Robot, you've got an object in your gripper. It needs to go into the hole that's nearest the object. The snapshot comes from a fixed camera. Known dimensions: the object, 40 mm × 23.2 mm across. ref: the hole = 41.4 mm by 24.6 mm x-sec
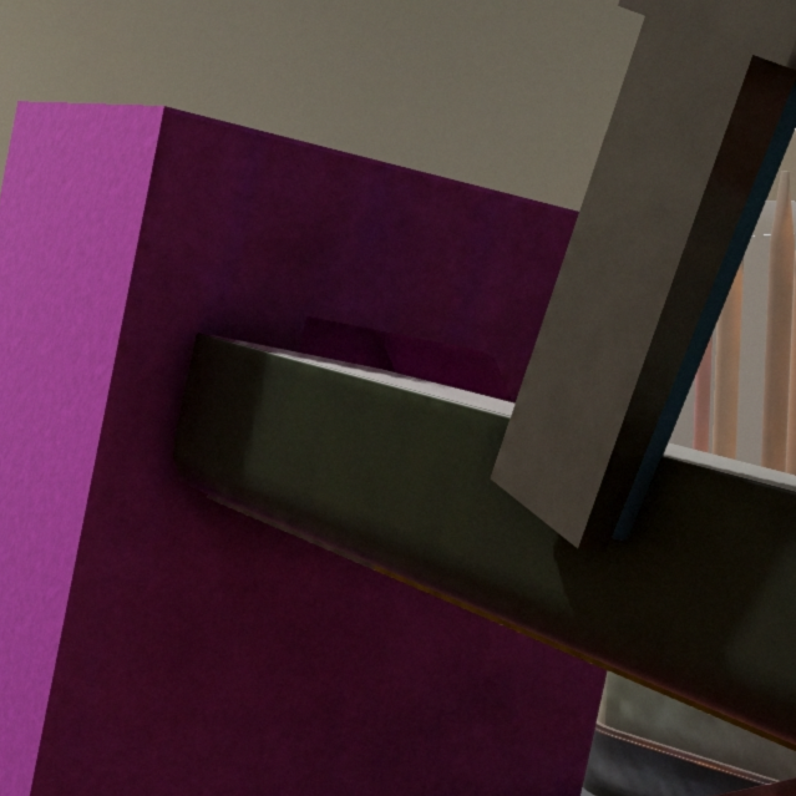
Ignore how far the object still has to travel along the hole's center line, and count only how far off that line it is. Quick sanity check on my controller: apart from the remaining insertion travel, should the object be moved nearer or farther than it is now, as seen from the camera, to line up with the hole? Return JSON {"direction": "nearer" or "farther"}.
{"direction": "farther"}
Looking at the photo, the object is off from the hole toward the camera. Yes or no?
Yes
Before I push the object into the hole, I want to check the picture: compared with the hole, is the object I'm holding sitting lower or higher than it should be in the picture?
lower
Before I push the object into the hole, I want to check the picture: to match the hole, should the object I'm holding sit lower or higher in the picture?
higher
